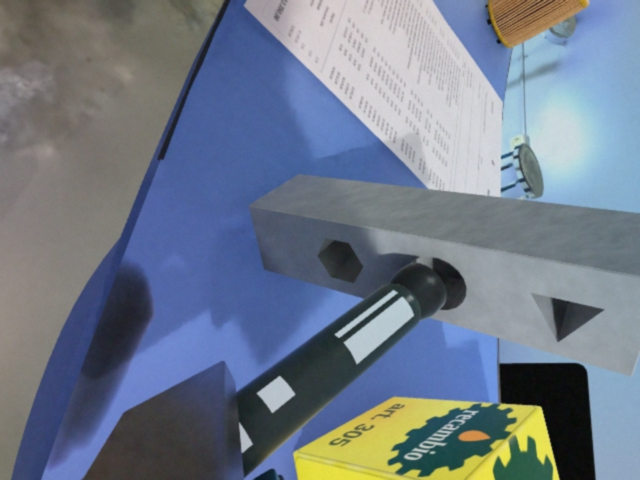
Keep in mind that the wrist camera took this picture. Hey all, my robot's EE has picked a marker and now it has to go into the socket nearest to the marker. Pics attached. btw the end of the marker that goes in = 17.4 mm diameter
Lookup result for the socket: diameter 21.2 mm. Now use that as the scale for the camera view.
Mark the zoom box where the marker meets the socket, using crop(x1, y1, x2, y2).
crop(270, 190, 560, 480)
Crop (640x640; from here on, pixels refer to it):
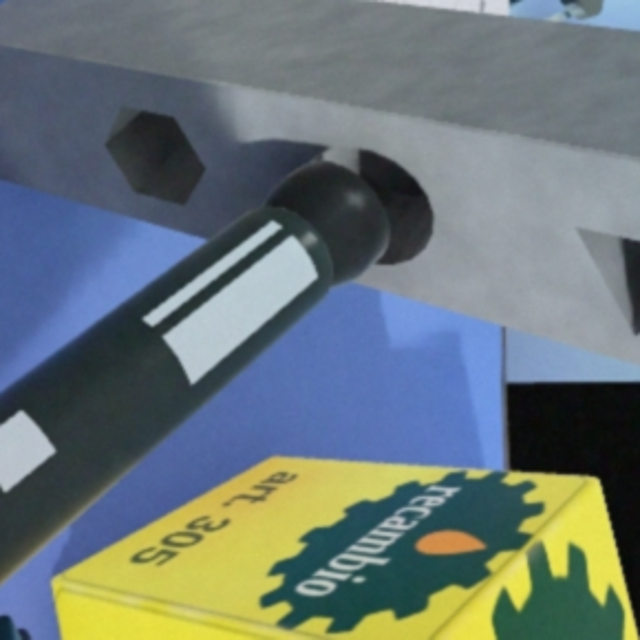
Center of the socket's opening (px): [363, 207]
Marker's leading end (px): [344, 207]
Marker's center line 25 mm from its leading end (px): [239, 292]
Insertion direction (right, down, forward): [0.56, -0.47, 0.68]
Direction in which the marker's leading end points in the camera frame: [0.71, -0.39, 0.58]
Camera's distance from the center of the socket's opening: 14.5 cm
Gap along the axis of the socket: 4 mm
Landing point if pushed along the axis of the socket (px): [353, 195]

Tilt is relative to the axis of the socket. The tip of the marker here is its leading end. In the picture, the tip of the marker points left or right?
right

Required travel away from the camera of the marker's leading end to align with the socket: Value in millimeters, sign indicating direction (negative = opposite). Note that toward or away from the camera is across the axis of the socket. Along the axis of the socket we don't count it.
1

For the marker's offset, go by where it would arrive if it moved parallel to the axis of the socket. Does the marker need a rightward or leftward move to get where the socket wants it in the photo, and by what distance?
Rightward, 2 mm
